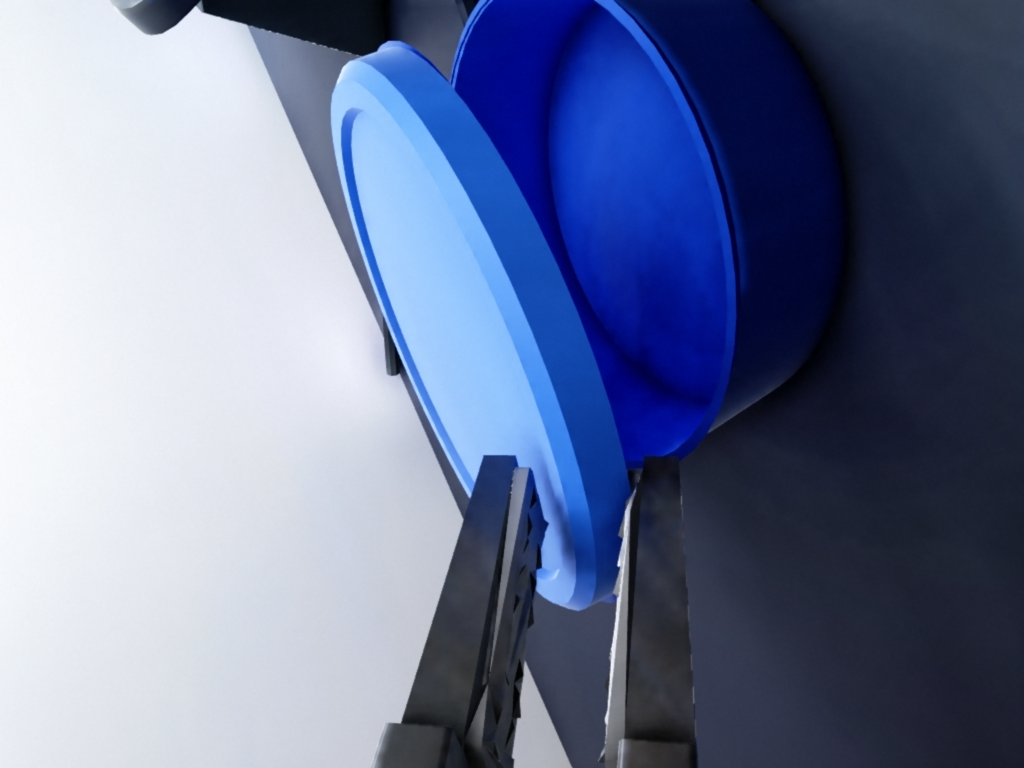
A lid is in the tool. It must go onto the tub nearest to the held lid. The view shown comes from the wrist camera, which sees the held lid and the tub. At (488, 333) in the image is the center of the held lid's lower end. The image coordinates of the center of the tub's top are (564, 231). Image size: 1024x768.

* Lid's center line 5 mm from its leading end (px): (461, 344)
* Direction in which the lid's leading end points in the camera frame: [0.89, -0.38, 0.23]
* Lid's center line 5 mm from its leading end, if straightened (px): (461, 342)
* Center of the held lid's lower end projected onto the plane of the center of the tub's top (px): (601, 294)
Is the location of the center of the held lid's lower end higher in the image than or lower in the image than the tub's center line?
Lower
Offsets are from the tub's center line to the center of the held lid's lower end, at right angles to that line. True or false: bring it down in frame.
False
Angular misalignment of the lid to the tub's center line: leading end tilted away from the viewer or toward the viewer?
Toward
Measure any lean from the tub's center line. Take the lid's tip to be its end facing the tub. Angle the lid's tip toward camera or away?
away
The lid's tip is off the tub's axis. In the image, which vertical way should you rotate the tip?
Down
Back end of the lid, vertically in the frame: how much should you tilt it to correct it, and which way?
4°, up
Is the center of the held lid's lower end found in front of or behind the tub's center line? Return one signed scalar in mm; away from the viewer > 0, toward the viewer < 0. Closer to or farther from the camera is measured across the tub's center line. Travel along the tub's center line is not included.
-6
